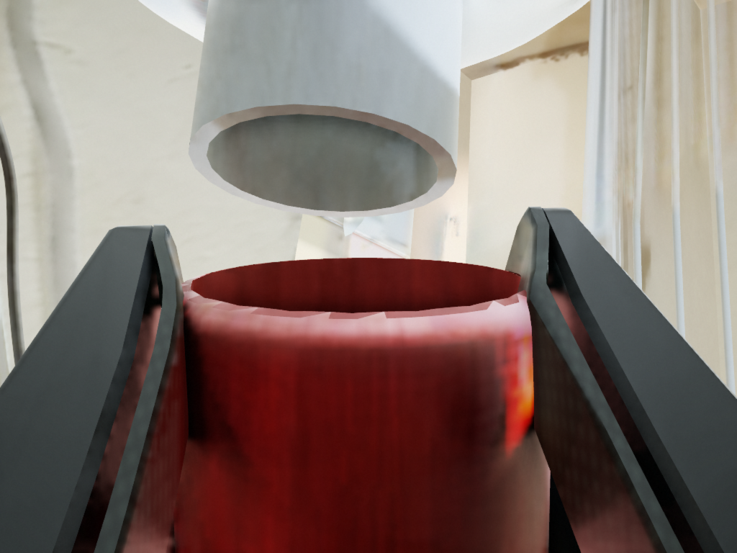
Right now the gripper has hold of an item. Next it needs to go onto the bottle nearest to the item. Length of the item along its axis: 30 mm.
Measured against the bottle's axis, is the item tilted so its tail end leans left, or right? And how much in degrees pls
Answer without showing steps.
5° right
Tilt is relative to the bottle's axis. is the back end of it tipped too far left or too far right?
right
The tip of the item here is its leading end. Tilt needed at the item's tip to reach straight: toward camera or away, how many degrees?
Away, 26°
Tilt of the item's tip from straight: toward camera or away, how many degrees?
Toward, 26°
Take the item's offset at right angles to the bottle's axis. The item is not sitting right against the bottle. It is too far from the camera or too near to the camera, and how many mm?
Too near to the camera, by 6.3 mm.
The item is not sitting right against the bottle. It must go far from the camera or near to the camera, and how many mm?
Far from the camera, by 6.3 mm.
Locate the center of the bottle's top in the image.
(322, 169)
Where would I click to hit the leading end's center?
(359, 278)
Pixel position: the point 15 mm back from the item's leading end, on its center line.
(361, 471)
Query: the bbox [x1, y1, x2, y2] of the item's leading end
[164, 253, 552, 317]
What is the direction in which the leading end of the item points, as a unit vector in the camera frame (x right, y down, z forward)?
[-0.01, -0.99, -0.16]
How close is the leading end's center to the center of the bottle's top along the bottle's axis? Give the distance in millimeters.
11.2 mm
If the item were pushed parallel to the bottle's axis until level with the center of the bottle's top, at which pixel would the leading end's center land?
(368, 140)
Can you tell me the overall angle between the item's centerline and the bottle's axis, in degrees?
27
